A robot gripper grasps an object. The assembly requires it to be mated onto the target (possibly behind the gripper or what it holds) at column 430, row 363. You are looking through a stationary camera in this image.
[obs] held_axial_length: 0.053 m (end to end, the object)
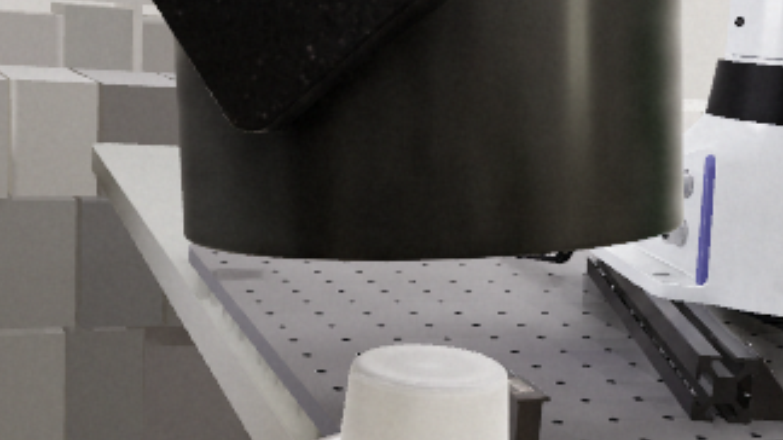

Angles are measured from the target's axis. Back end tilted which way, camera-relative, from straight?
Away from the camera.

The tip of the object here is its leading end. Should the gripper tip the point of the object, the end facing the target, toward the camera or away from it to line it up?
Away from it

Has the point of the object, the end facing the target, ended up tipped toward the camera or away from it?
Toward the camera

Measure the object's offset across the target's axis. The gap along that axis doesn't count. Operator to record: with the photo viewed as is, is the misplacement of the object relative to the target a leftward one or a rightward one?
Leftward

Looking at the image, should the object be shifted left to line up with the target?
No

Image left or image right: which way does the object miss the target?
Image left

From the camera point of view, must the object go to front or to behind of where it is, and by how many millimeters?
To behind, 3 mm

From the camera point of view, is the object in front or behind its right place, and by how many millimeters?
In front, 3 mm

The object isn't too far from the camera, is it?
No, it isn't.

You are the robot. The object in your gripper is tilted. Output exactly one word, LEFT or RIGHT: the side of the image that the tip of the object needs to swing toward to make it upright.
LEFT

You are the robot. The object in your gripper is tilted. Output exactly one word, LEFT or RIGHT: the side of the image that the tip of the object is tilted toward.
RIGHT

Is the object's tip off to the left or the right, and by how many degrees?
The right, 6°
